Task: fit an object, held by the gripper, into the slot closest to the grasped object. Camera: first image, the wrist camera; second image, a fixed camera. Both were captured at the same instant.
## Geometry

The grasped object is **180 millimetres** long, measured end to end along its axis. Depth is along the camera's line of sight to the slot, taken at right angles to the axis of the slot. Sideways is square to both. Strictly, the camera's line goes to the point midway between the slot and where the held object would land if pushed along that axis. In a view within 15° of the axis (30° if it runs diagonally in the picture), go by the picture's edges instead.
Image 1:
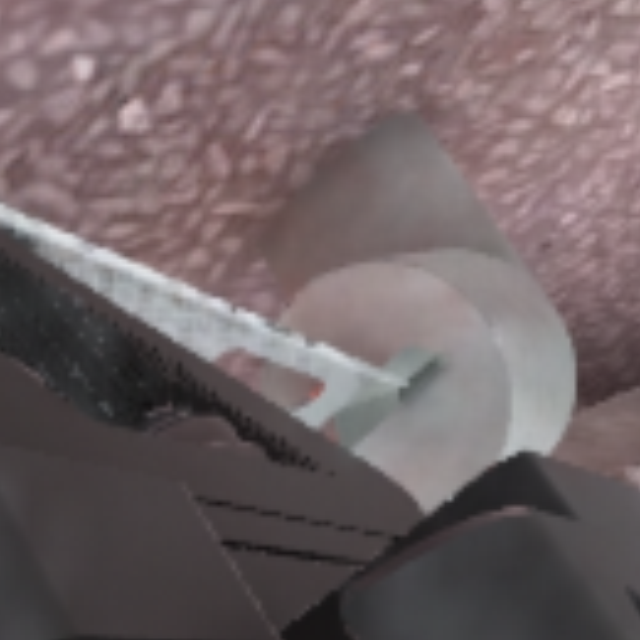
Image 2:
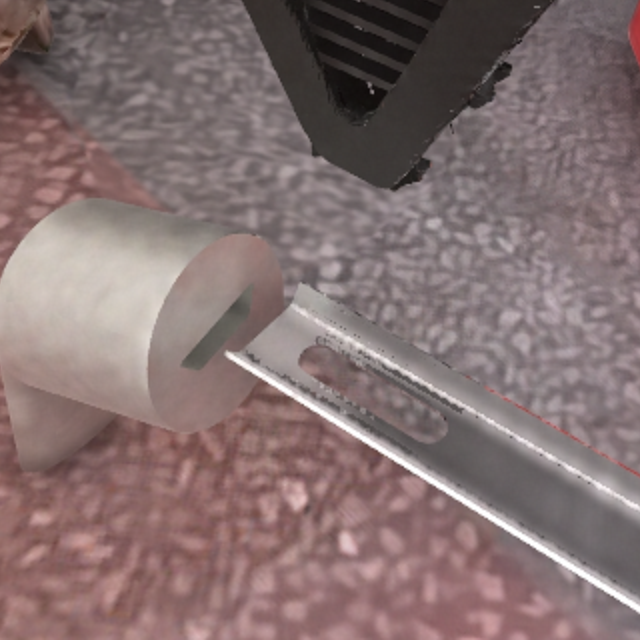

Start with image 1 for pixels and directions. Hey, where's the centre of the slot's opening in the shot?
[382, 393]

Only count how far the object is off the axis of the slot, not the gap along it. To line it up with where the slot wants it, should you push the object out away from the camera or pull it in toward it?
Pull in

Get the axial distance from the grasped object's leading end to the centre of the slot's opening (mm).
7

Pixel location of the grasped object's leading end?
[344, 418]

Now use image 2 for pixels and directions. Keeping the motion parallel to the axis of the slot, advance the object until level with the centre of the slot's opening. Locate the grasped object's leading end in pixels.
[236, 315]

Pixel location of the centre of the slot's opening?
[222, 331]

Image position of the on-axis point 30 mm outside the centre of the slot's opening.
[356, 368]

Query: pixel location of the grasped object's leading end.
[265, 323]

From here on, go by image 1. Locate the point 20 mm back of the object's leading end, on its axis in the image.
[288, 398]

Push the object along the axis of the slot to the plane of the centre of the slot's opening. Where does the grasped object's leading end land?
[361, 412]

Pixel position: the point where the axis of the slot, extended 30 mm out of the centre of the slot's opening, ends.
[304, 418]

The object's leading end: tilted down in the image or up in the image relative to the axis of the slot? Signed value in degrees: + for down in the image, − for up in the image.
14

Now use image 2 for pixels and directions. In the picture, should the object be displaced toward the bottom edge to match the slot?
Yes

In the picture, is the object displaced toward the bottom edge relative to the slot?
No
